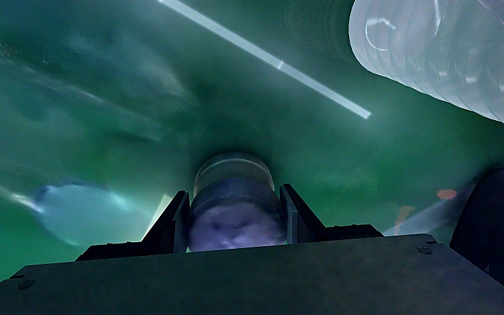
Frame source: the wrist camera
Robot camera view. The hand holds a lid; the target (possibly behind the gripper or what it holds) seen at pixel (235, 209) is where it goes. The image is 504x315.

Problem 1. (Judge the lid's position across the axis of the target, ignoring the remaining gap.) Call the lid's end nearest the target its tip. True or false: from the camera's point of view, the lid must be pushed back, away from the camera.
True
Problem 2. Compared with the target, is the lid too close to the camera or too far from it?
Too close
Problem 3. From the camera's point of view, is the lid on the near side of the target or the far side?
The near side.
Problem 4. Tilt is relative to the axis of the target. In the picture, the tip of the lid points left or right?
right
